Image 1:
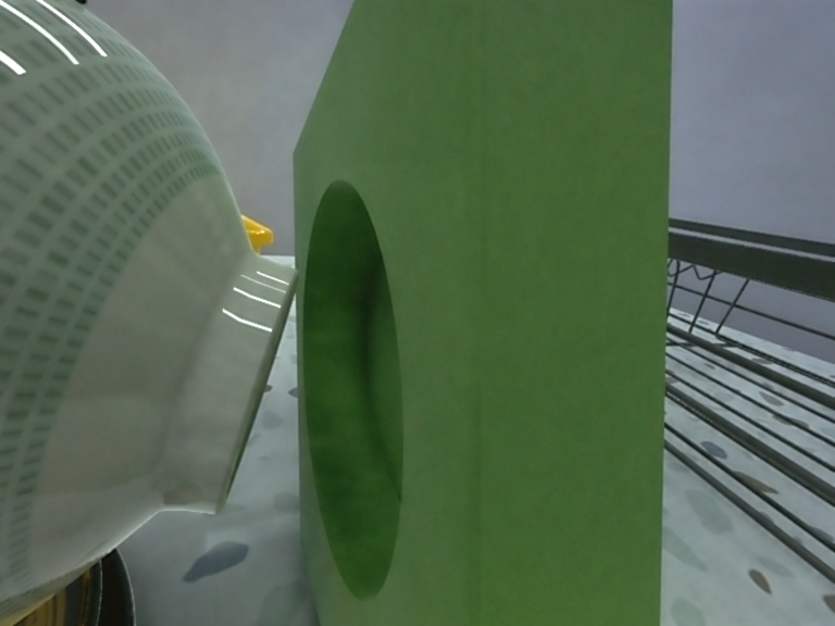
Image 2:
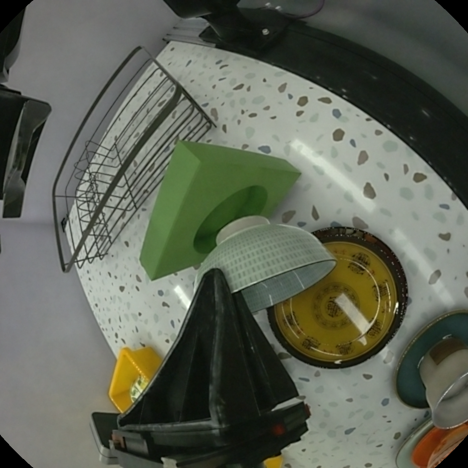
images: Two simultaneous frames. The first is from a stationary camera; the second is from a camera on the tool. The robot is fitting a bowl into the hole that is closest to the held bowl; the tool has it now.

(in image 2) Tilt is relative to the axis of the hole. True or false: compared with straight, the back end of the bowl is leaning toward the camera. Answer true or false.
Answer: true

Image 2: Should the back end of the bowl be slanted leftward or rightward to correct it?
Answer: It should be slanted rightward.

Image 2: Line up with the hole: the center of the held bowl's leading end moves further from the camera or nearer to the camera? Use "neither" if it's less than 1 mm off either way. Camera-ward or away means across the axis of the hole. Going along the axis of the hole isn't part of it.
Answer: neither

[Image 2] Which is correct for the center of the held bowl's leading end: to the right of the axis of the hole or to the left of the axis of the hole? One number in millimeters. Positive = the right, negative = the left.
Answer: 0.4
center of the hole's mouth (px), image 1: [331, 377]
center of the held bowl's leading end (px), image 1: [264, 383]
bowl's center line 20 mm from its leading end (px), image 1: [155, 357]
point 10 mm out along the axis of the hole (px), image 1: [283, 381]
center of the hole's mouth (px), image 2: [232, 222]
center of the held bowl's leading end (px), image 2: [243, 232]
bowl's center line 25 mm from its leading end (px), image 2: [253, 258]
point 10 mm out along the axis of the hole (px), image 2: [240, 230]
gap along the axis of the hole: 13.6 mm
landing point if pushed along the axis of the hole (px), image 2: [233, 221]
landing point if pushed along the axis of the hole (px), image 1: [332, 377]

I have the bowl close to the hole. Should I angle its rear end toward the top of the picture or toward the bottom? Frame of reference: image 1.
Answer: Bottom

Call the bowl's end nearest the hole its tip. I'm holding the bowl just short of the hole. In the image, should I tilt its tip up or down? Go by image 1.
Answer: Up

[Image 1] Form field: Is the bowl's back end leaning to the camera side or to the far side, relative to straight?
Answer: The back end leans 5° to the far side.

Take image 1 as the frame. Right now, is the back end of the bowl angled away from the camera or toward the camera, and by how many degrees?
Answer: Away from the camera, 5 degrees
